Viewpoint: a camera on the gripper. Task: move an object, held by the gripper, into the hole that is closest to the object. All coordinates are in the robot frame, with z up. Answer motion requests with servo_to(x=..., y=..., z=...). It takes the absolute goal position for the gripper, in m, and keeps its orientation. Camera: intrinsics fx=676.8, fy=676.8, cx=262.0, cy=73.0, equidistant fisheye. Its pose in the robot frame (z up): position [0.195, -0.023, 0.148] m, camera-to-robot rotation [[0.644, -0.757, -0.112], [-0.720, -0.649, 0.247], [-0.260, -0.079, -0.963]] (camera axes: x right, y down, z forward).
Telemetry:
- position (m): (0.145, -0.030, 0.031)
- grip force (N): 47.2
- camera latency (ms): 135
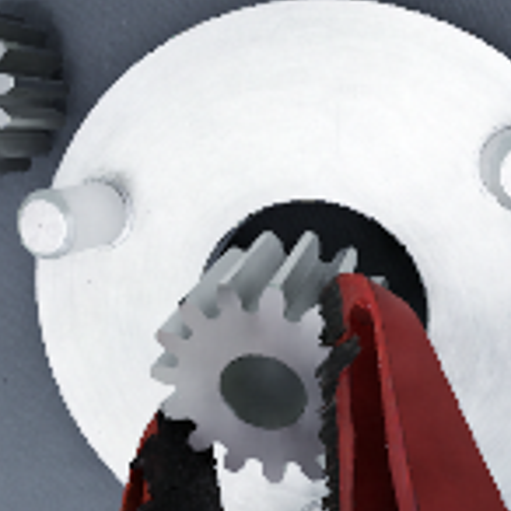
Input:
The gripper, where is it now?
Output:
(0.145, -0.030, 0.031)

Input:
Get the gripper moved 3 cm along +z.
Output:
servo_to(x=0.145, y=-0.030, z=0.061)
